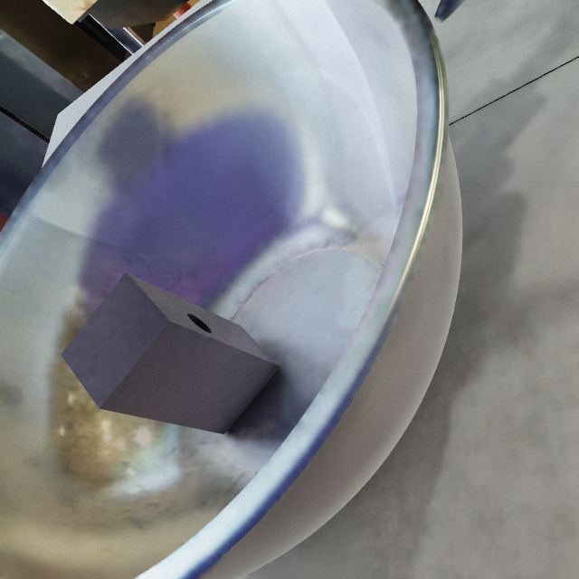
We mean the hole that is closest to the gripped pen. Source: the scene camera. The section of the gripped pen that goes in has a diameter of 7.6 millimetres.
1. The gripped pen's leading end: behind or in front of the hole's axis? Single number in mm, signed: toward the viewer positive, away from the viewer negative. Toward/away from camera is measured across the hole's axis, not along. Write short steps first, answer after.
Leading end at (438, 19), hole at (199, 323)
Gap along the axis ≈ 112.5 mm
Pushed straight in, it lands at (193, 321)
Its miss has a component of 2.5 px toward the viewer
Scale that way ≈ 0.68 px/mm
Offset = 2.5 / 0.68 = 3.7 mm
So: +3.7
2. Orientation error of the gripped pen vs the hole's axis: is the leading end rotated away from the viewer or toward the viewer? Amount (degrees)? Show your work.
If it were straight, the gripped pen would be seen about 109° from end-on
It's seen about 106° from end-on
Its back end leans 109 - 106 = 3° toward the viewer, so its leading end points away from the viewer
So: away, 3 degrees
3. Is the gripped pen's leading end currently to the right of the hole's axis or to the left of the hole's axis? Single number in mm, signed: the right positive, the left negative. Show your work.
Leading end at (438, 19), hole at (199, 323)
Gap along the axis ≈ 112.5 mm
Pushed straight in, it lands at (193, 321)
Its miss has a component of 5.6 px to the left
Scale that way ≈ 3.32 px/mm
Offset = 5.6 / 3.32 = 1.7 mm
So: -1.7
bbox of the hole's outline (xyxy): [187, 313, 211, 333]
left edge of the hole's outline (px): (187, 313)
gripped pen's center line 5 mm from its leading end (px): (448, 4)
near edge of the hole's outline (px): (197, 325)
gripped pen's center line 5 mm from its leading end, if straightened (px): (449, 5)
